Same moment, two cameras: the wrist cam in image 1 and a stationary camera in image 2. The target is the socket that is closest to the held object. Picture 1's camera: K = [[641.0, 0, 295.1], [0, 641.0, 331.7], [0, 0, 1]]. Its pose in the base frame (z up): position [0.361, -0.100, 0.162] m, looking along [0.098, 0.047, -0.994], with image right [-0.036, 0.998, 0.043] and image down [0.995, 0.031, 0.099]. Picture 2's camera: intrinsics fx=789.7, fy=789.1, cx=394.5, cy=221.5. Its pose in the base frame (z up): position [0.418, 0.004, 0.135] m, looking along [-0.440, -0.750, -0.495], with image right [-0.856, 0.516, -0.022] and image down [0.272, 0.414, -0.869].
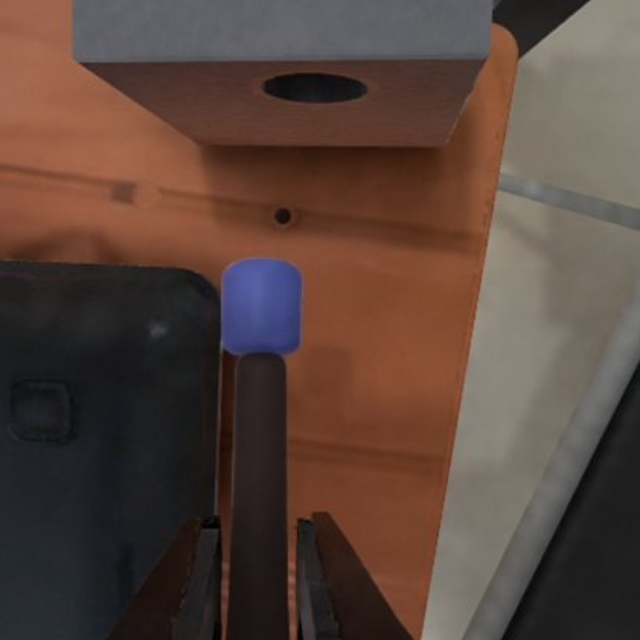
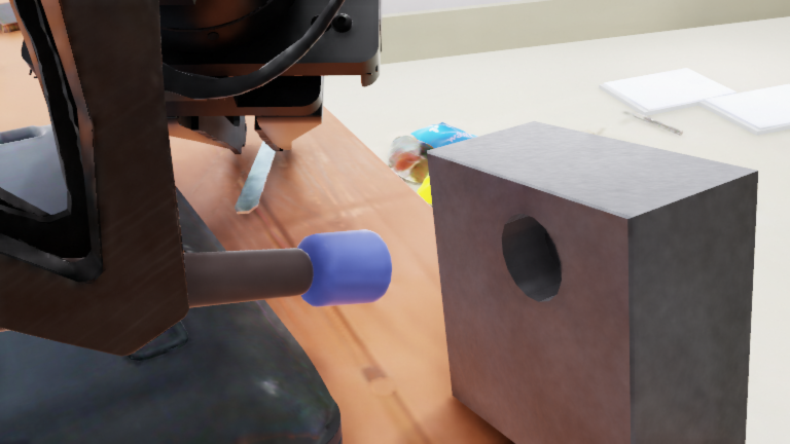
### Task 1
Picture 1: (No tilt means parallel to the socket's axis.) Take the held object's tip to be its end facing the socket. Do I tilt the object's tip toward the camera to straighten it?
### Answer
Yes.
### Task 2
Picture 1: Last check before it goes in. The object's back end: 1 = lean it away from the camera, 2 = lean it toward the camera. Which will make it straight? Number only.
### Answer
1
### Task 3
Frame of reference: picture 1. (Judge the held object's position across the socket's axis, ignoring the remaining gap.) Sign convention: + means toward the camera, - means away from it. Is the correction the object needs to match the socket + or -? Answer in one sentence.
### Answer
The correction is -.
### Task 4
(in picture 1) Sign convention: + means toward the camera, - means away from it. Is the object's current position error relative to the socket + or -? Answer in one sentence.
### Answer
The error is +.
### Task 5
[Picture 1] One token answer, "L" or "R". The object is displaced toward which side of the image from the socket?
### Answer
L
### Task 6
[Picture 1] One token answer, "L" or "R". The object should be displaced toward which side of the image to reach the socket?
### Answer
R
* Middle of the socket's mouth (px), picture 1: (314, 89)
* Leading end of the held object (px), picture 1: (262, 264)
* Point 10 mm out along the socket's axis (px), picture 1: (312, 151)
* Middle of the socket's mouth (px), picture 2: (530, 258)
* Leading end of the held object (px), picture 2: (378, 265)
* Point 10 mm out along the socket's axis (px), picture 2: (488, 273)
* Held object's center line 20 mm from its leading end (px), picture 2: (276, 273)
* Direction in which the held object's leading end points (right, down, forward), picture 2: [0.82, -0.03, 0.57]
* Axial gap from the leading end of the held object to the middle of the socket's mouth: 28.9 mm
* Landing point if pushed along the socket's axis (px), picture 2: (506, 221)
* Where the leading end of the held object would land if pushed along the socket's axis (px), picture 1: (268, 79)
